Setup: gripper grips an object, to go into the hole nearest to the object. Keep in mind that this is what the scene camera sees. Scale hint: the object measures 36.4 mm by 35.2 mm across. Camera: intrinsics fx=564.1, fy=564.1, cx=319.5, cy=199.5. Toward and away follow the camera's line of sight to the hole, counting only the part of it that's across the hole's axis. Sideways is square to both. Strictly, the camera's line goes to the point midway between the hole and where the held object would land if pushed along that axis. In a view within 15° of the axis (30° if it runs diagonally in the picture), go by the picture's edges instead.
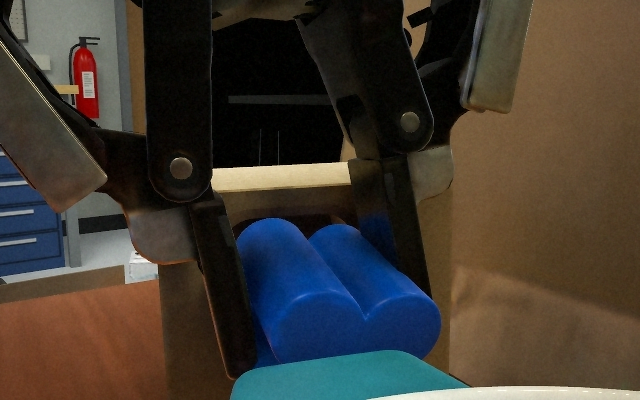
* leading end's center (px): (295, 283)
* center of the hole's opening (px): (289, 280)
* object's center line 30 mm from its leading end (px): (335, 345)
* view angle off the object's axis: 31.3 deg
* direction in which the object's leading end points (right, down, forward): [-0.32, -0.31, 0.90]
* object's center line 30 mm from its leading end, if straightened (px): (323, 328)
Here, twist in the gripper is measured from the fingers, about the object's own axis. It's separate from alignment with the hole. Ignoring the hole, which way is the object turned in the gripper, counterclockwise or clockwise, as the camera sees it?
It's turned clockwise in the gripper.
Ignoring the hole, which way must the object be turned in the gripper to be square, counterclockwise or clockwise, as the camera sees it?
It must be turned counterclockwise in the gripper.
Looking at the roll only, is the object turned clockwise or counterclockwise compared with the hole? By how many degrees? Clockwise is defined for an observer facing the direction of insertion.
clockwise, 10.9 deg
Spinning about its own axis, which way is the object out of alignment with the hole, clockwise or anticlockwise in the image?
It's out clockwise.
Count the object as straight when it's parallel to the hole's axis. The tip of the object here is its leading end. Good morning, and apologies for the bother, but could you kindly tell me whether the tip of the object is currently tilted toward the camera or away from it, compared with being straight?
Toward
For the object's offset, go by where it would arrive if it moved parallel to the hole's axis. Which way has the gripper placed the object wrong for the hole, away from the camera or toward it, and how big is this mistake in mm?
Toward the camera, 1.4 mm.
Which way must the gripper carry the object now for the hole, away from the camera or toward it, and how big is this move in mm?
Away from the camera, 1.4 mm.
